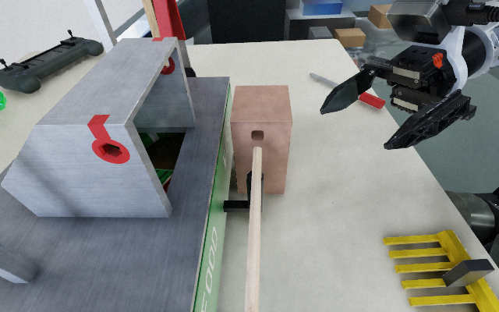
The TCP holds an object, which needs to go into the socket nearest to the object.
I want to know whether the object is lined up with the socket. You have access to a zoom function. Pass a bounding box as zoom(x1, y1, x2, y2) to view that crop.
zoom(210, 80, 310, 180)
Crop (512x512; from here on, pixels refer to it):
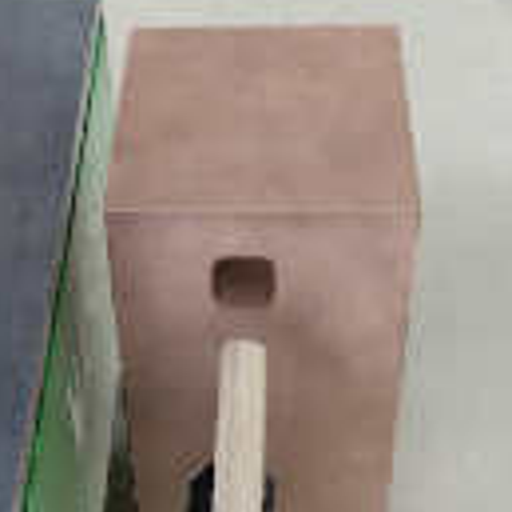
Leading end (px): (243, 356)
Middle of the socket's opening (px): (243, 282)
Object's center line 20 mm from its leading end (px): (240, 431)
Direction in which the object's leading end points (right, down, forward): [0.05, -0.64, 0.77]
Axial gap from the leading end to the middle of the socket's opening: 18 mm
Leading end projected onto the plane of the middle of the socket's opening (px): (245, 289)
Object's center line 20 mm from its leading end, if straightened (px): (241, 439)
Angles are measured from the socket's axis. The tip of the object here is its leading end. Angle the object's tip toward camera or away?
toward
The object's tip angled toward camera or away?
away
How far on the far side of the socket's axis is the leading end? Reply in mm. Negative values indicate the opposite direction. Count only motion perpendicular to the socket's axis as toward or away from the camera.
2
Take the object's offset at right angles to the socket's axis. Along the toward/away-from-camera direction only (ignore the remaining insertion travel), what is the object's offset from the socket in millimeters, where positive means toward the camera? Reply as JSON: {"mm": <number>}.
{"mm": -2}
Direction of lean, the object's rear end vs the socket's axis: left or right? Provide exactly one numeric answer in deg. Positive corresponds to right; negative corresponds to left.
0
